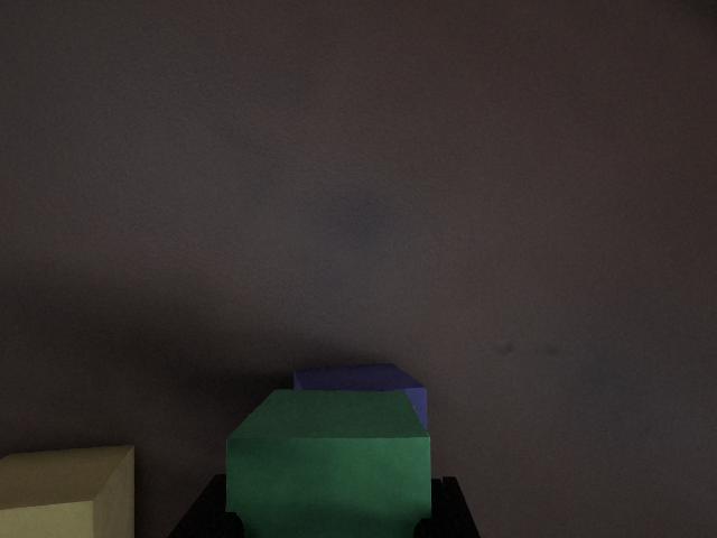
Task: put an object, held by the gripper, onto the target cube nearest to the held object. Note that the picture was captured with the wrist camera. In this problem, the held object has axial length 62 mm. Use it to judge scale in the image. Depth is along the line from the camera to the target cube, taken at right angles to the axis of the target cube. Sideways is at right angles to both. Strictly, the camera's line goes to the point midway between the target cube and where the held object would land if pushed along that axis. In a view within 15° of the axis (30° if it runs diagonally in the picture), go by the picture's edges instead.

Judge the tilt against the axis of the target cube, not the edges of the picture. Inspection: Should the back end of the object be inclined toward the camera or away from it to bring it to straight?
The back end should be inclined 8° away from the camera.

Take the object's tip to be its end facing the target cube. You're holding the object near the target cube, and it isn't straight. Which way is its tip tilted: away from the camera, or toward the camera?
away

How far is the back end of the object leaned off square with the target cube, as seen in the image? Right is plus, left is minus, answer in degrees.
-11°

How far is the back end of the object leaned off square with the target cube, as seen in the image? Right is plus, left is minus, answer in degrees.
-11°

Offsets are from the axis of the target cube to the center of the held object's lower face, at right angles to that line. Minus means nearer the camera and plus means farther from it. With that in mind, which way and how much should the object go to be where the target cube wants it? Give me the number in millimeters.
+12.0 mm

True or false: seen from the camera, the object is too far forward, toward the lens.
True

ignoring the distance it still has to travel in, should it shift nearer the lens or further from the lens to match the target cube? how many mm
further from the lens, 12.0 mm

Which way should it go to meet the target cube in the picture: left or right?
Right
